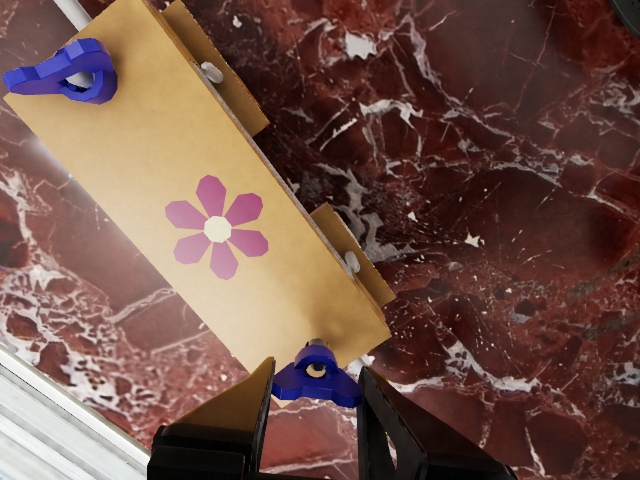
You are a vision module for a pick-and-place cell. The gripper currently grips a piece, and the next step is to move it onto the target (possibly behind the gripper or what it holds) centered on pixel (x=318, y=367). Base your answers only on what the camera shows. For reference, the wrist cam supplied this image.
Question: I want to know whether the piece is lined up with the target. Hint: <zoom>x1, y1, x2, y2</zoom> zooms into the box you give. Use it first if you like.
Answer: <zoom>270, 330, 370, 430</zoom>
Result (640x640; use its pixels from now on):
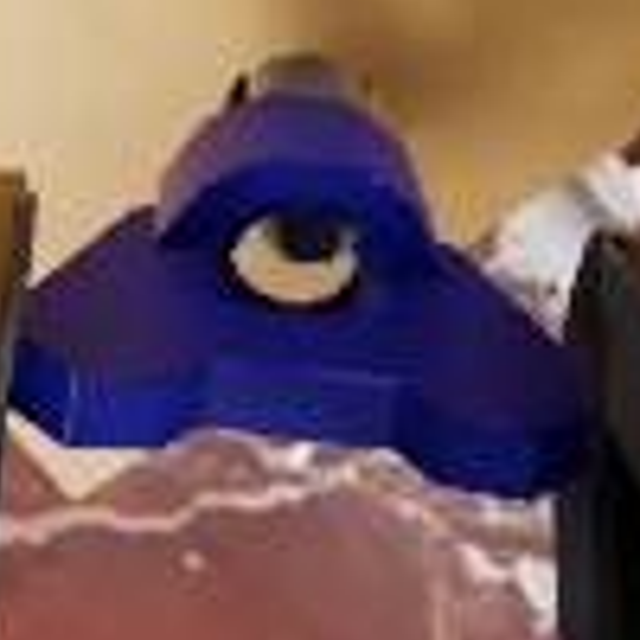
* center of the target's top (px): (310, 237)
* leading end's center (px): (289, 223)
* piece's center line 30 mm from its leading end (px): (302, 425)
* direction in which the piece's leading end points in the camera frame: [-0.04, -0.09, 0.99]
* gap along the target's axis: 2.0 mm
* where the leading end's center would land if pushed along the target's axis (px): (289, 208)
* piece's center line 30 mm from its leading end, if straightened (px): (304, 492)
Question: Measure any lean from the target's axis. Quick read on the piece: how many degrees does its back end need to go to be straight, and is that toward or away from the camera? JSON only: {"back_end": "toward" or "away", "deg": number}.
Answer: {"back_end": "away", "deg": 9}
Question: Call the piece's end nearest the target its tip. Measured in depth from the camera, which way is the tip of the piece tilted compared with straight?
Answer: Away from the camera
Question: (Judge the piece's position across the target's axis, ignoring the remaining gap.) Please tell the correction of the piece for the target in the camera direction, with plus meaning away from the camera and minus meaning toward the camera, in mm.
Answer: +2.7 mm
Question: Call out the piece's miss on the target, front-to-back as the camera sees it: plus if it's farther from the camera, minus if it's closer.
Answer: -2.7 mm
